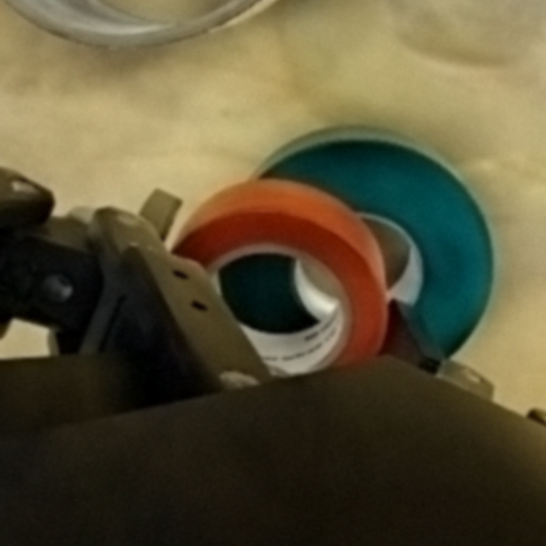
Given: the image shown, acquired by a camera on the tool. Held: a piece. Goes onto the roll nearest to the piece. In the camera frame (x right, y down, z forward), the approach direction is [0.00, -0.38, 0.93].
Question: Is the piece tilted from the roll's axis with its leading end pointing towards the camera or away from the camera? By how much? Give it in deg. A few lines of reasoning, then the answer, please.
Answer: If it were straight, the piece would be seen about 23° from end-on
It's seen about 29° from end-on
Its back end leans 29 - 23 = 6° away from the camera, so its leading end points towards the camera
=> towards, 6 degrees

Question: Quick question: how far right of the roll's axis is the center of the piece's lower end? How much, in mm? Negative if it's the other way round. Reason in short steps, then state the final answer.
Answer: Leading end at (276, 278), roll at (356, 277)
Gap along the axis ≈ 10.8 mm
Pushed straight on, it lands at (279, 262)
Its miss has a component of 78.0 px left
Scale that way ≈ 3.86 px/mm
Offset = 78.0 / 3.86 = 20.2 mm
=> -20.2

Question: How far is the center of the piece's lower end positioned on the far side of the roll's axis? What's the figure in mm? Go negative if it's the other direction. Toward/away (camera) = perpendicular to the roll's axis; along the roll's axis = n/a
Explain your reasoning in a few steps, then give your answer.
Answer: Leading end at (276, 278), roll at (356, 277)
Gap along the axis ≈ 10.8 mm
Pushed straight on, it lands at (279, 262)
Its miss has a component of 10.0 px towards the camera
Scale that way ≈ 3.57 px/mm
Offset = 10.0 / 3.57 = 2.8 mm
=> -2.8
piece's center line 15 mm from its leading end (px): (271, 309)
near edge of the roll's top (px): (368, 138)
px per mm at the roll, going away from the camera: 3.5
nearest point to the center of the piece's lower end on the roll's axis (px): (357, 293)
